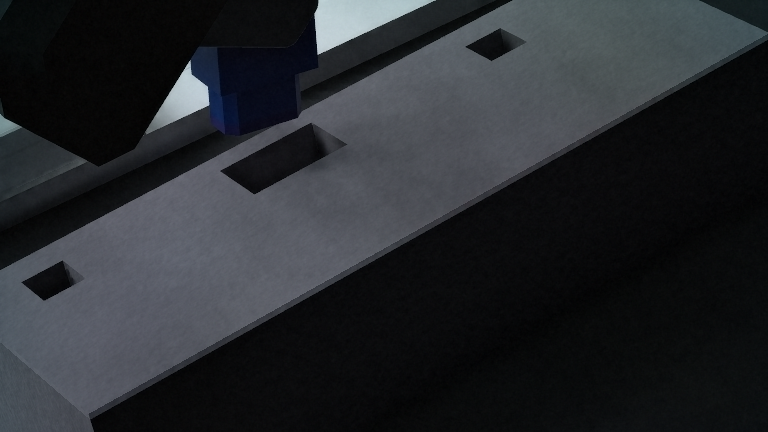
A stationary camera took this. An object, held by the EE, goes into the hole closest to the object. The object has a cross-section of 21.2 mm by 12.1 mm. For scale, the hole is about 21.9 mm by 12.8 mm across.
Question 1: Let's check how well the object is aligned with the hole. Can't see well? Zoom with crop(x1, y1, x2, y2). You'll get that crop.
crop(120, 0, 370, 250)
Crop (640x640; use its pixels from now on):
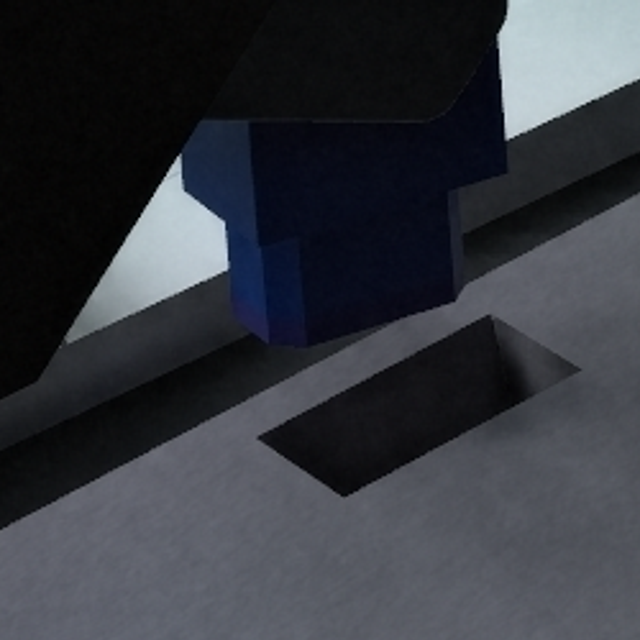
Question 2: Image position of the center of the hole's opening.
(418,404)
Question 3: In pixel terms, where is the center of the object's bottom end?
(355,306)
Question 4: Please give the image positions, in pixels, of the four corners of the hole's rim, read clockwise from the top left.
(254,437), (490,313), (582,369), (344,498)
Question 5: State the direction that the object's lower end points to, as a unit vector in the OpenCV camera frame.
[0.05, 0.88, 0.47]
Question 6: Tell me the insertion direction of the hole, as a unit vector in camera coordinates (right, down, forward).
[0.19, 0.82, 0.54]
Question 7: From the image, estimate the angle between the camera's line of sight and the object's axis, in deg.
64.0°
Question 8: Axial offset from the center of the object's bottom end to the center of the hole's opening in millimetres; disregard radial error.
8 mm
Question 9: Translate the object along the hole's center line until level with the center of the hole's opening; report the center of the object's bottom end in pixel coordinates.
(379,398)
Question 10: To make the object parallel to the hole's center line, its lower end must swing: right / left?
Right
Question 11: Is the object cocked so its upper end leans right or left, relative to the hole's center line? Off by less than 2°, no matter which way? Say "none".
Right
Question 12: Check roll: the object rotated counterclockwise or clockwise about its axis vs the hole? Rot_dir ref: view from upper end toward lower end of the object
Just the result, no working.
Clockwise
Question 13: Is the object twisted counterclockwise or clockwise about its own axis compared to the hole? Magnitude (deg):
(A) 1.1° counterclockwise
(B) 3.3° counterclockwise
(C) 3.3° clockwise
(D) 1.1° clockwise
C
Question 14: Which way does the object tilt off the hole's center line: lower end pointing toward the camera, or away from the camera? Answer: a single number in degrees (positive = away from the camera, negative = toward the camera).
-3.8
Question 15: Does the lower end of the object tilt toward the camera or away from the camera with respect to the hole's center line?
Toward
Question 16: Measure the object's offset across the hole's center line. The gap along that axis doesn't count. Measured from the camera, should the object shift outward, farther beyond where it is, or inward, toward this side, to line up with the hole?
Inward
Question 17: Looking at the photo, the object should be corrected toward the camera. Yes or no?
Yes
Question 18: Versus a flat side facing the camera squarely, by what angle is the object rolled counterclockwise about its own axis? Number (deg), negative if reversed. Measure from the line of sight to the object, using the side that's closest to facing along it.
26.8
